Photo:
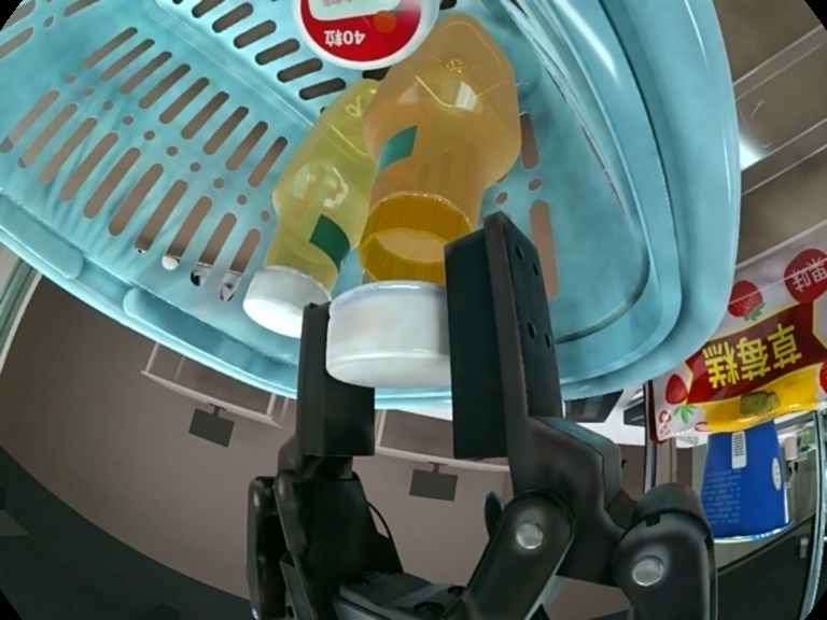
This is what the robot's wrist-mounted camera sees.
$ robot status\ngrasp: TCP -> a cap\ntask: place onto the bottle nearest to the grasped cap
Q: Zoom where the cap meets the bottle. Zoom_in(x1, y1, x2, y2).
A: zoom_in(270, 130, 540, 400)
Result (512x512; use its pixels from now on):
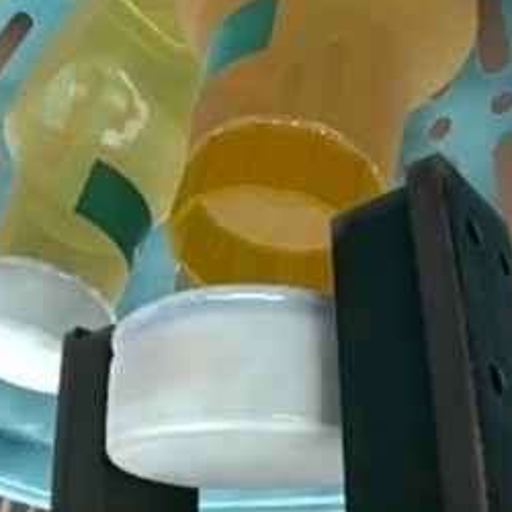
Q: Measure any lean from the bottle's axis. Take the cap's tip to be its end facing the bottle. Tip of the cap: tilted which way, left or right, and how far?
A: 11° to the left
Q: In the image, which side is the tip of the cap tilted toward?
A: Left
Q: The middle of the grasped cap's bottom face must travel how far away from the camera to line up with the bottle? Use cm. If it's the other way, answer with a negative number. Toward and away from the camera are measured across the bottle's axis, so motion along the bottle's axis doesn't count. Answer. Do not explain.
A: 0.04
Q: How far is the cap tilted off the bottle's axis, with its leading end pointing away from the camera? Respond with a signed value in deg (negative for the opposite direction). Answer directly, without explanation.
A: -3
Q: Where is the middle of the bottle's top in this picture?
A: [270, 257]
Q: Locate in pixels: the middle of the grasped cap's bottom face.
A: [251, 348]
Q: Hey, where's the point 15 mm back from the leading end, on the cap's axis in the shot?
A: [251, 452]
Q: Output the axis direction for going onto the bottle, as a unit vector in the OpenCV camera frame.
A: [0.17, -0.87, 0.46]
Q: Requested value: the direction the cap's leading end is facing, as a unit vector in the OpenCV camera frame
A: [-0.01, -0.92, 0.40]
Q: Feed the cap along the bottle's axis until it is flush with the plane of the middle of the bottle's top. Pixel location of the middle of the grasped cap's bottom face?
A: [271, 255]
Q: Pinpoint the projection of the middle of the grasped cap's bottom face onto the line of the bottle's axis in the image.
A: [250, 349]
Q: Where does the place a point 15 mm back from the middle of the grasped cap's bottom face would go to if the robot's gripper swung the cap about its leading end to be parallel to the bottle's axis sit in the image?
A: [231, 448]
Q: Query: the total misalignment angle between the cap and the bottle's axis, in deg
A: 11°
